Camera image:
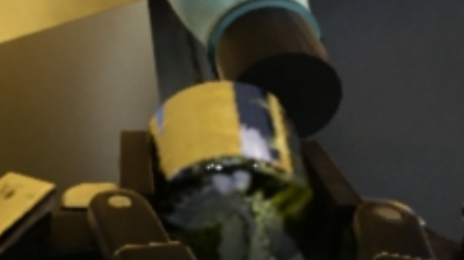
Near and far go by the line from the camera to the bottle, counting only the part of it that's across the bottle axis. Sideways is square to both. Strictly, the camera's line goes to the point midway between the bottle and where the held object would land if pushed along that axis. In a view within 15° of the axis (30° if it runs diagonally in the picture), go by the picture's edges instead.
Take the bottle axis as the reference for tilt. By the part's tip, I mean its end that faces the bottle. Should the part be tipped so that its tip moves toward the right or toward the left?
Its tip should move toward the left.

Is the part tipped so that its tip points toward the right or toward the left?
Its tip points toward the right.

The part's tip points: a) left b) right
b

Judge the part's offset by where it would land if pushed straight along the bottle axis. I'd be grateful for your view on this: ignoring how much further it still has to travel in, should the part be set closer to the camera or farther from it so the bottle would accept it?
farther

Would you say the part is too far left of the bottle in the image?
Yes
